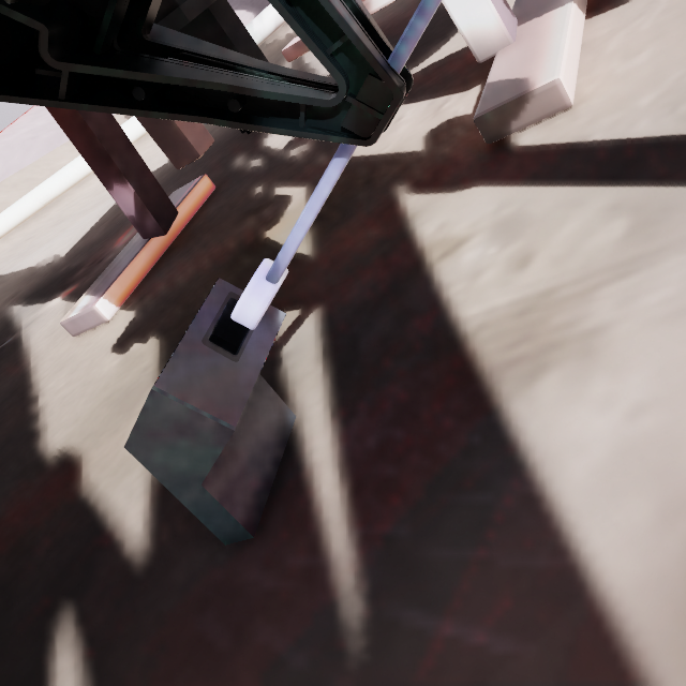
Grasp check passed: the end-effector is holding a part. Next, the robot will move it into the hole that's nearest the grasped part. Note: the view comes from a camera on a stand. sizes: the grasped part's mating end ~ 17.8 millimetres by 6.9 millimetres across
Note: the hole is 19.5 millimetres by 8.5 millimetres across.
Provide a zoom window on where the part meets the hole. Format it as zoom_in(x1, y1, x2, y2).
zoom_in(80, 60, 450, 430)
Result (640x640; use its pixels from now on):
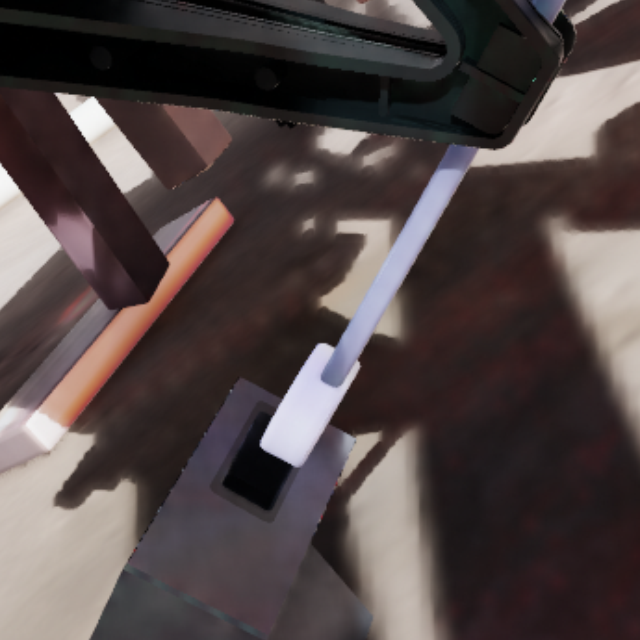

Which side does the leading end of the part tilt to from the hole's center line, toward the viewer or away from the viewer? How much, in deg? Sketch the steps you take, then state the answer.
If it were straight, the part would be seen about 49° from end-on
It's seen about 56° from end-on
Its back end leans 56 - 49 = 7° away from the viewer, so its leading end points toward the viewer
Final answer: Toward, 7°

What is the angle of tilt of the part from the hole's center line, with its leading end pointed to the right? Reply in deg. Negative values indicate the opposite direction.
-1

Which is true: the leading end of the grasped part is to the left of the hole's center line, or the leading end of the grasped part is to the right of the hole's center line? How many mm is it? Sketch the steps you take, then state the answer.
Leading end at [284, 449], hole at [265, 459]
Gap along the axis ≈ 3.4 mm
Pushed straight in, it lands at [276, 465]
Its miss has a component of 12.7 px to the right
Scale that way ≈ 6.71 px/mm
Offset = 12.7 / 6.71 = 1.9 mm
Final answer: Right, 1.9 mm
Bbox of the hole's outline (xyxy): [217, 409, 308, 512]
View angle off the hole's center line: 48°
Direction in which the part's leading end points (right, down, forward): [-0.48, 0.70, 0.53]
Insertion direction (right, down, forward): [-0.45, 0.64, 0.62]
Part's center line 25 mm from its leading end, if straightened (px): [351, 328]
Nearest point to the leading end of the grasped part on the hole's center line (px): [273, 444]
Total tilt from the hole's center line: 7°
